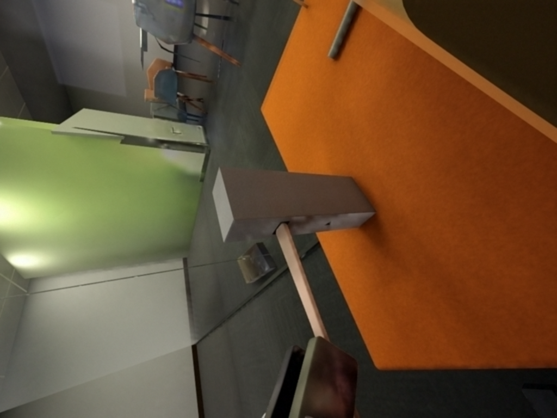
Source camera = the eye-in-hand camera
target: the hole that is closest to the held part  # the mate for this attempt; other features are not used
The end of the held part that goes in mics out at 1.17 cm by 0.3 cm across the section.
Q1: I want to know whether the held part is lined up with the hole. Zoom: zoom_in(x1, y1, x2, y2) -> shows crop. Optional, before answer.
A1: zoom_in(230, 190, 330, 290)
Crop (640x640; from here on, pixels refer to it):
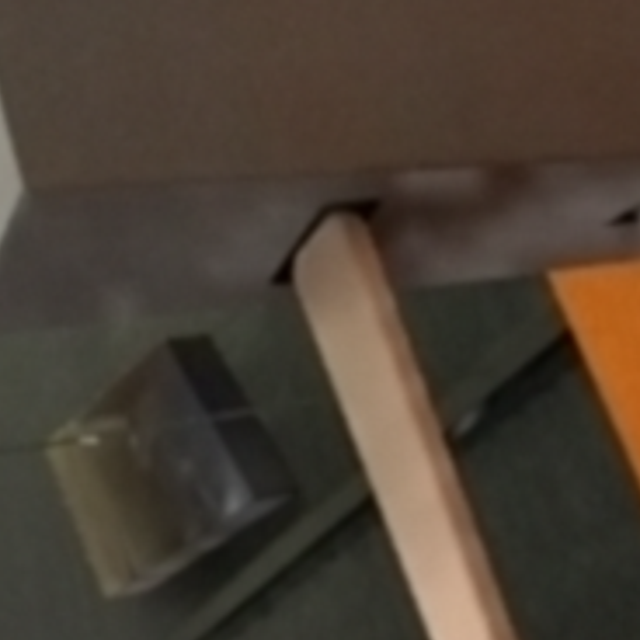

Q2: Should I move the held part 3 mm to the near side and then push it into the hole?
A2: No. That move goes the wrong way. Turn the held part 3° counterclockwise, as seen from its tail end. Shift the held part 3 mm to the far side. Then push it straight in.

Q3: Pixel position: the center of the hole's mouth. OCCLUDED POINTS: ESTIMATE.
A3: (323, 243)

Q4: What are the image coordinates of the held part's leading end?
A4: (321, 233)

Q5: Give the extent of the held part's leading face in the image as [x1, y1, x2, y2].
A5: [286, 204, 357, 260]

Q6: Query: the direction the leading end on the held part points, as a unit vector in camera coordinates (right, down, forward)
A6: [-0.31, -0.80, 0.51]

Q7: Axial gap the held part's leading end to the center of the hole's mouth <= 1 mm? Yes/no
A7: yes

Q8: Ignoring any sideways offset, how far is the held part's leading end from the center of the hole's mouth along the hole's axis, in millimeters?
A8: 0 mm

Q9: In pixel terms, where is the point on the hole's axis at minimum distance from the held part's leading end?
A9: (324, 244)

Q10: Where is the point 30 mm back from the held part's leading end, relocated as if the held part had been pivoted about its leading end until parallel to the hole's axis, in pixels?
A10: (430, 503)

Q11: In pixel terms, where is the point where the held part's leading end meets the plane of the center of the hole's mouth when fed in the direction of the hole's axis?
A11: (320, 231)
